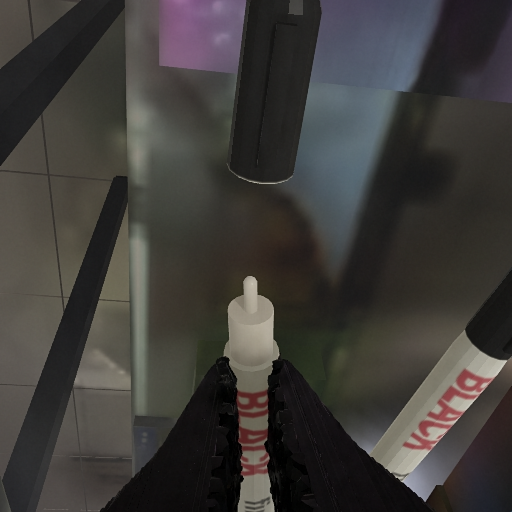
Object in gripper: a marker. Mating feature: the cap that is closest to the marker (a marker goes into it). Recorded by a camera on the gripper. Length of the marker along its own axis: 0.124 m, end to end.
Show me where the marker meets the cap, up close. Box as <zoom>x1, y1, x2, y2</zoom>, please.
<zoom>70, 110, 380, 420</zoom>
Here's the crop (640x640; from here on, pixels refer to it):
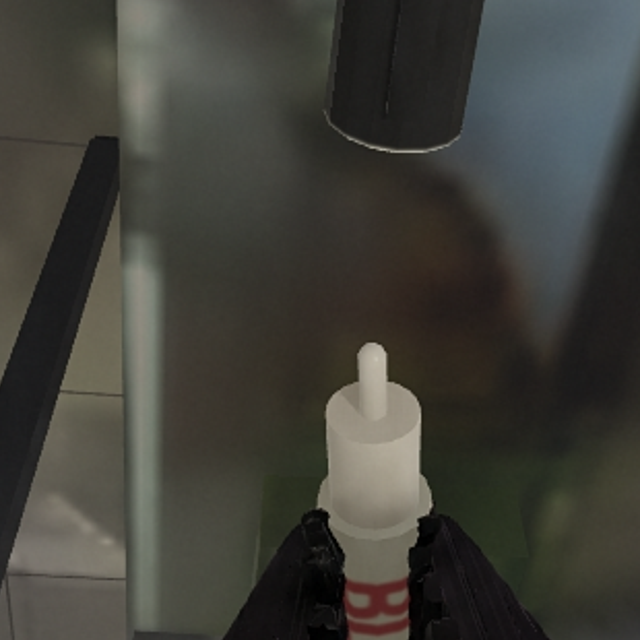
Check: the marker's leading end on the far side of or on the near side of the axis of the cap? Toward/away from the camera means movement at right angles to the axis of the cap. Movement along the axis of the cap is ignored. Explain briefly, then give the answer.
Leading end at (372,345), cap at (393,121)
Gap along the axis ≈ 13.8 mm
Pushed straight in, it lands at (396,186)
Its miss has a component of 64.0 px to the near side
Scale that way ≈ 6.76 px/mm
Offset = 64.0 / 6.76 = 9.5 mm
So: Near side
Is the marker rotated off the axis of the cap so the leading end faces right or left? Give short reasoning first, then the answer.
Leading end at (372,345)
30 mm back along its center line: (376,601)
If it were straight, that would be at (332,599)
The difference has a component of 43.9 px right
At about 10.94 px/mm, that's 43.9 / 10.94 = 4.0 mm
Its back end leans asin(4.0 / 30) = 8° that way, so its leading end points left
So: Left
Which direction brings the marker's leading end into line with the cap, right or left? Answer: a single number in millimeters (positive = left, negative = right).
+0.9
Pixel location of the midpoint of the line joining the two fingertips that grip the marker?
(375,564)
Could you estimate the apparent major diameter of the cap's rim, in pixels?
118
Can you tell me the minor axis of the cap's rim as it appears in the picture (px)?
53
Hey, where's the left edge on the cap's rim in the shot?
(334,112)
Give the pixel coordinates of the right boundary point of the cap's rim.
(451,130)
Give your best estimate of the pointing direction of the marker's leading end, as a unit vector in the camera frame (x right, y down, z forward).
[-0.01, -0.80, -0.60]
